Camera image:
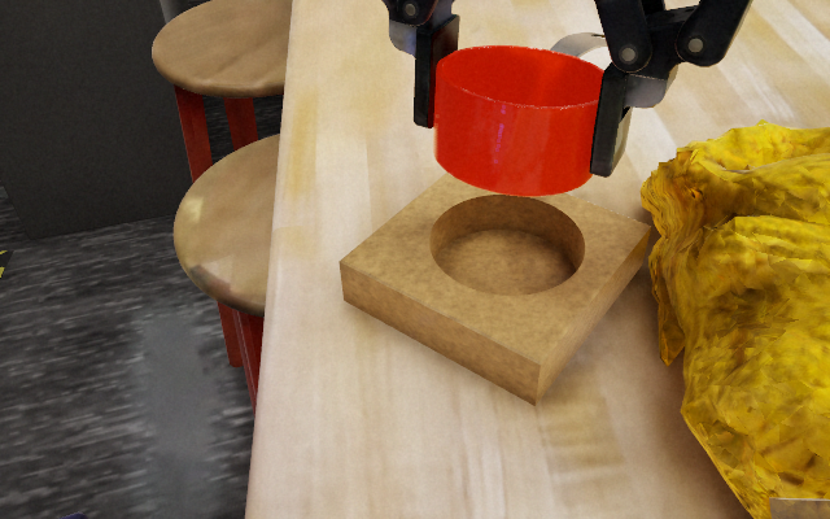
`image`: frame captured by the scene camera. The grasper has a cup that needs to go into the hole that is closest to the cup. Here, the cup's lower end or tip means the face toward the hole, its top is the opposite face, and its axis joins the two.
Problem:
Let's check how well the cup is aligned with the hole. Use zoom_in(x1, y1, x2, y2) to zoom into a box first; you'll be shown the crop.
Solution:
zoom_in(320, 30, 700, 410)
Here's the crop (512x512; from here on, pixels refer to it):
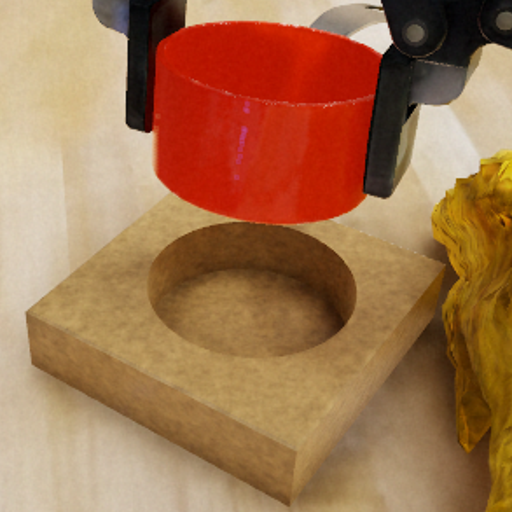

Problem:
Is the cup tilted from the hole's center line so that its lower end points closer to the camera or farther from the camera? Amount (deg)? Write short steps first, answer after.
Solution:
If it were straight, the cup would be seen about 56° from end-on
It's seen about 65° from end-on
Its top leans 65 - 56 = 9° farther from the camera, so its lower end points closer to the camera
Answer: Closer, 9°

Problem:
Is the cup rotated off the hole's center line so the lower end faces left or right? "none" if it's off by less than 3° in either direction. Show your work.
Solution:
Lower end at [259, 174]
30 mm back along its center line: [275, 70]
If it were straight, that would be at [266, 77]
The difference has a component of 8.3 px right
At about 3.91 px/mm, that's 8.3 / 3.91 = 2.1 mm
Its top leans asin(2.1 / 30) = 4° that way, so its lower end points left
Answer: Left

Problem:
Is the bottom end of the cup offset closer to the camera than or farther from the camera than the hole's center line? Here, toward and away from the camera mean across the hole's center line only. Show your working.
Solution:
Lower end at [259, 174], hole at [250, 284]
Gap along the axis ≈ 36.5 mm
Pushed straight in, it lands at [251, 275]
Its miss has a component of 8.7 px farther from the camera
Scale that way ≈ 2.16 px/mm
Offset = 8.7 / 2.16 = 4.0 mm
Answer: Farther
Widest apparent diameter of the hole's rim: 210 px
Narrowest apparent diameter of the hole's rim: 136 px
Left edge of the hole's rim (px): [147, 277]
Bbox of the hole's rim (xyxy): [147, 222, 356, 357]
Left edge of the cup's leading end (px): [152, 161]
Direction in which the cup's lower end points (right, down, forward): [-0.07, 0.83, 0.55]
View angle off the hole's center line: 50°
